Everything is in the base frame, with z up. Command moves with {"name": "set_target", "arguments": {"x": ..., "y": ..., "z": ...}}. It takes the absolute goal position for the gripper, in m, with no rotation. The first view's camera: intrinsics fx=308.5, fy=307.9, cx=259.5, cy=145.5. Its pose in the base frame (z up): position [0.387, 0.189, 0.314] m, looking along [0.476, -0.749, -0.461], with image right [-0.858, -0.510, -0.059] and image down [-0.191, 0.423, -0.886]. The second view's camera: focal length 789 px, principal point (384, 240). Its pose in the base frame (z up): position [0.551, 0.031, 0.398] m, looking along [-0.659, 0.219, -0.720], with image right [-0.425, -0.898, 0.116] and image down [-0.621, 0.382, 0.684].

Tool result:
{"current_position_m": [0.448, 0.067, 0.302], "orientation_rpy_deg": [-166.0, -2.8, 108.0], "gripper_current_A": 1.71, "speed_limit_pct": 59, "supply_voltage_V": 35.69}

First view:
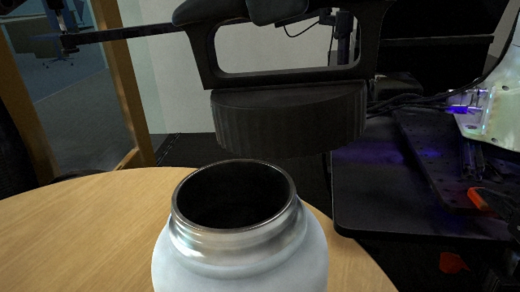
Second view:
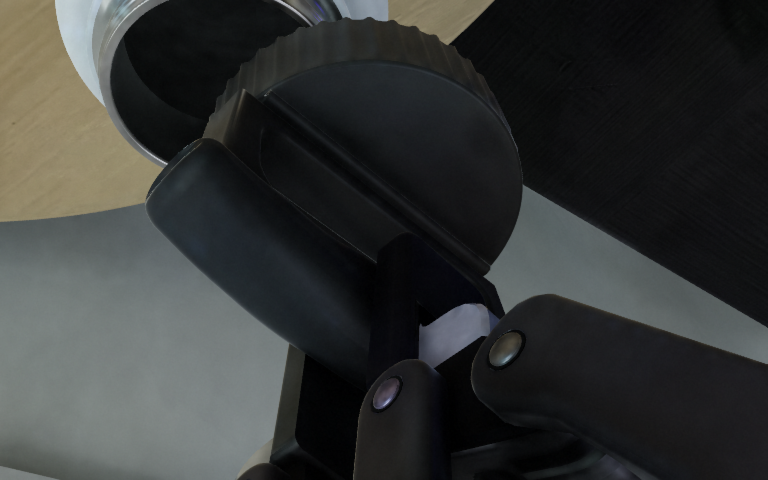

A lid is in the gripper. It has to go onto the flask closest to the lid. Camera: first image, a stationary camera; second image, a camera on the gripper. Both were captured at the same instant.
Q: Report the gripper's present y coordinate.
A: 0.067
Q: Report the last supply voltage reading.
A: 35.69 V
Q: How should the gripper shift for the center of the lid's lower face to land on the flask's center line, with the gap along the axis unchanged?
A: {"name": "set_target", "arguments": {"x": 0.465, "y": 0.093, "z": 0.302}}
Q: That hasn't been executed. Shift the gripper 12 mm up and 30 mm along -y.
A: {"name": "set_target", "arguments": {"x": 0.448, "y": 0.037, "z": 0.314}}
